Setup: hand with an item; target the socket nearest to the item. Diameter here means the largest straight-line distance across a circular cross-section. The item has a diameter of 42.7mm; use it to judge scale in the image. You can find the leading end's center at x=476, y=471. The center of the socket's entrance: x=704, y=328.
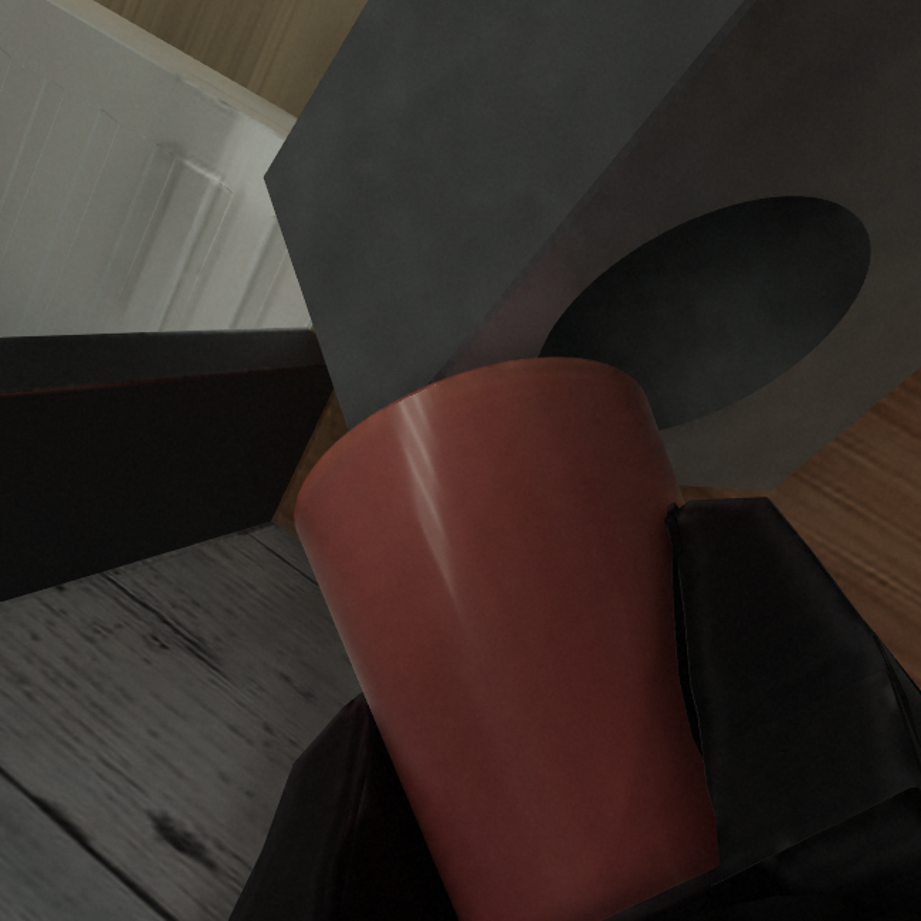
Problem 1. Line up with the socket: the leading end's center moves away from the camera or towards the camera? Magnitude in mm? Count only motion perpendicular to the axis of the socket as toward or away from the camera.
away, 11.4 mm

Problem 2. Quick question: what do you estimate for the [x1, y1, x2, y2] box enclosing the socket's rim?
[535, 196, 869, 435]

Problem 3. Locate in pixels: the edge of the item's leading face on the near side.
x=413, y=389

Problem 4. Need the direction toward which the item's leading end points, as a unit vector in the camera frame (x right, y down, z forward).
[-0.34, -0.81, 0.47]

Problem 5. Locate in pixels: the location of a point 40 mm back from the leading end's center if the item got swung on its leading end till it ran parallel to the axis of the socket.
x=605, y=801

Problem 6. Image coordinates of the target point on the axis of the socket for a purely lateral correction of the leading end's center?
x=741, y=397

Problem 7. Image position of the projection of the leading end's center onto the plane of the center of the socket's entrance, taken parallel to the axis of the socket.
x=447, y=396
